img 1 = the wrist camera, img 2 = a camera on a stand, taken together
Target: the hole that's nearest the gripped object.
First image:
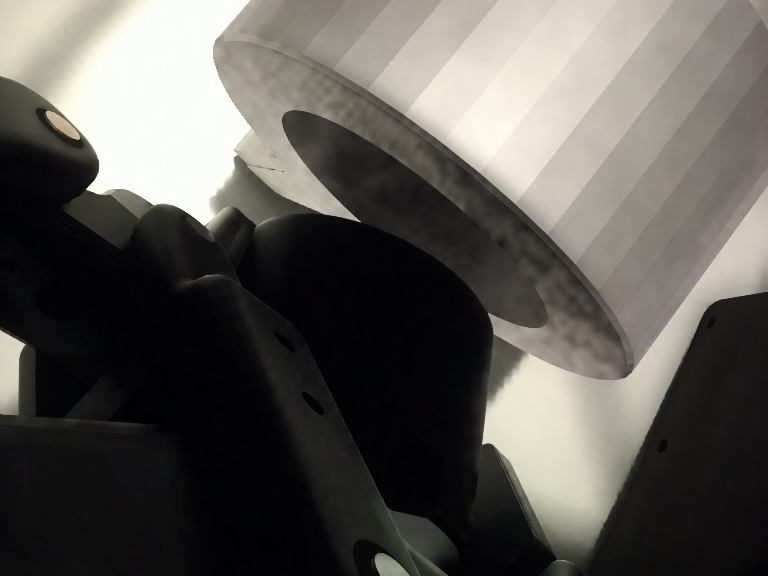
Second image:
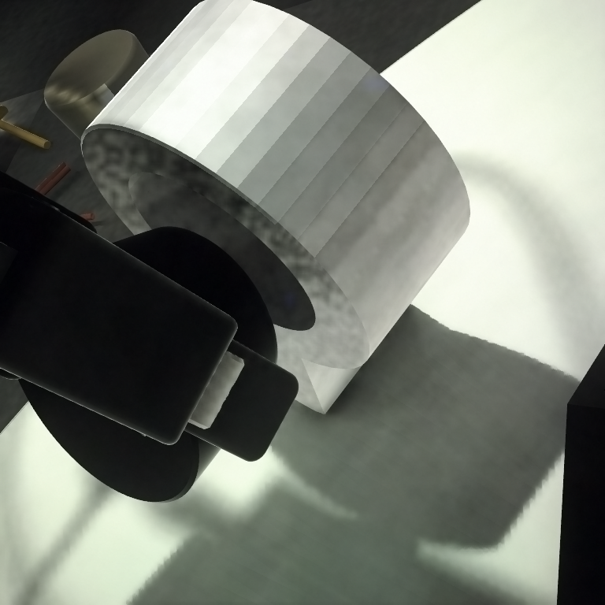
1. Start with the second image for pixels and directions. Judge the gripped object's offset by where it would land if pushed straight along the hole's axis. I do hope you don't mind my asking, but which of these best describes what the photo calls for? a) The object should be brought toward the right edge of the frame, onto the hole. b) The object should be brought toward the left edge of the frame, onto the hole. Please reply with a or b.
b

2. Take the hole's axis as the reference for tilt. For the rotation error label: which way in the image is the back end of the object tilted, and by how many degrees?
Left, 12°

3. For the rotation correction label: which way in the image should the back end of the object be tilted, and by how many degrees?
Right, 12°

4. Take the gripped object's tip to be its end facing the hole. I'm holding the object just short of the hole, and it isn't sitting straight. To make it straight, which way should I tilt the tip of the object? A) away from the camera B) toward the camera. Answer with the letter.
B

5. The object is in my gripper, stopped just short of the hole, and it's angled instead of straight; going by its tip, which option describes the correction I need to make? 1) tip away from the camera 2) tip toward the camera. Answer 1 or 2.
2

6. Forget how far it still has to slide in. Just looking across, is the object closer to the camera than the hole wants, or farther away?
farther away
